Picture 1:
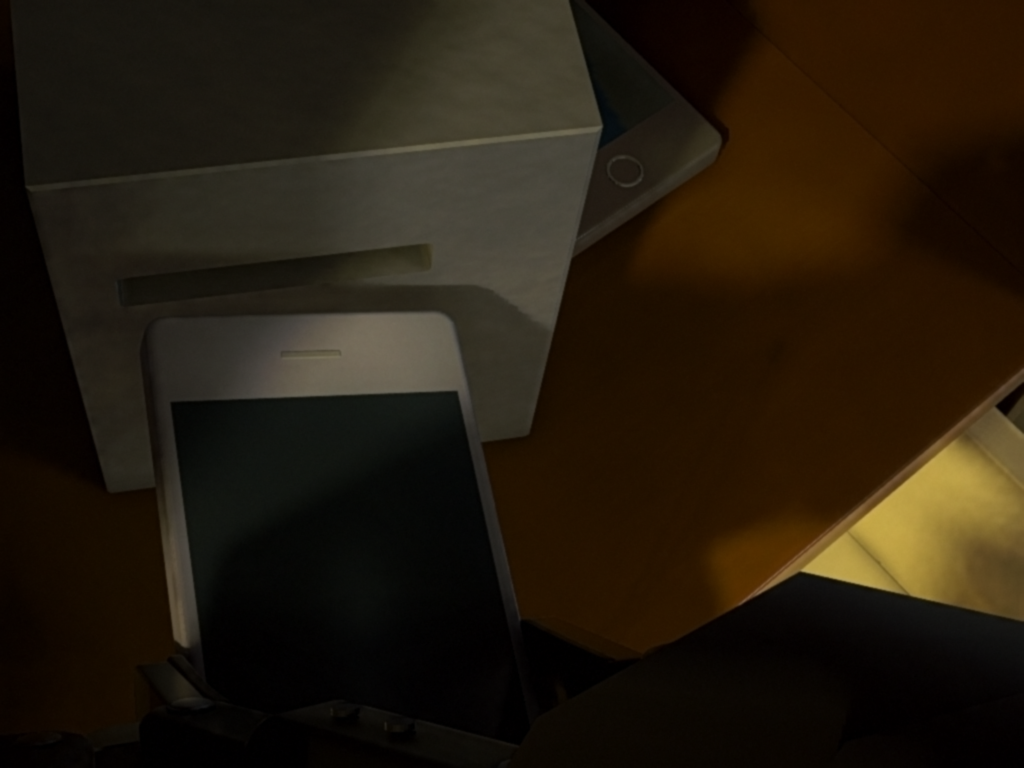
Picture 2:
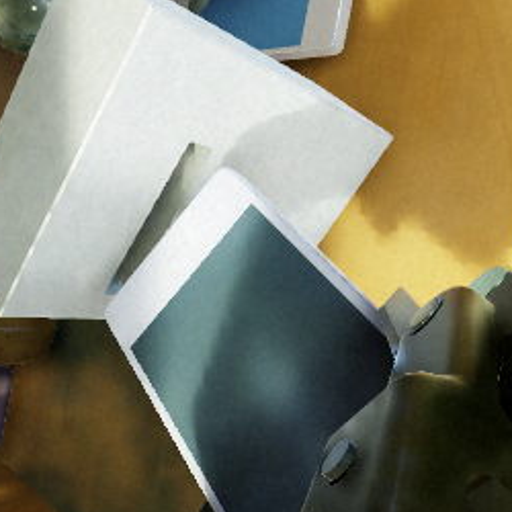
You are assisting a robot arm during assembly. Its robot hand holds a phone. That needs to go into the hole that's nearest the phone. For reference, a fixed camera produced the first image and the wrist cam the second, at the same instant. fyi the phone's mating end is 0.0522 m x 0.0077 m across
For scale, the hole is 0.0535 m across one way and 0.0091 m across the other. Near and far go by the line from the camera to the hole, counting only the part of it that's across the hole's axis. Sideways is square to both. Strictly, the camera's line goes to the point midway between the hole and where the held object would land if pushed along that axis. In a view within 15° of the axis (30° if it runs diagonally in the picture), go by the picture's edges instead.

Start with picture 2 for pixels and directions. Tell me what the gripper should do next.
Turn the phone 13.2° counterclockwise, as seen from its rear end. Shift the phone 4.5 mm to the far side. Then slide it straight in.
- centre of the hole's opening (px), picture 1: (277, 274)
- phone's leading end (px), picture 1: (299, 321)
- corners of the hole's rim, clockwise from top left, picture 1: (114, 279), (433, 242), (430, 270), (120, 307)
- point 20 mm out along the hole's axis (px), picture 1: (293, 377)
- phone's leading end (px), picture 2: (169, 241)
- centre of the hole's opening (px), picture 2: (156, 224)
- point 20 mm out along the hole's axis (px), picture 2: (190, 268)
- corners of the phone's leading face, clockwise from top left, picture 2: (221, 162), (237, 174), (121, 313), (101, 307)
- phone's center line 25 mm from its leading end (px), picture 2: (217, 303)
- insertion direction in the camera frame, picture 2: [-0.53, -0.58, 0.62]
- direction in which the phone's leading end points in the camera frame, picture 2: [-0.53, -0.57, 0.62]
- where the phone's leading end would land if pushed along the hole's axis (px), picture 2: (149, 215)
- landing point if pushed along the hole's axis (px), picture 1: (290, 261)
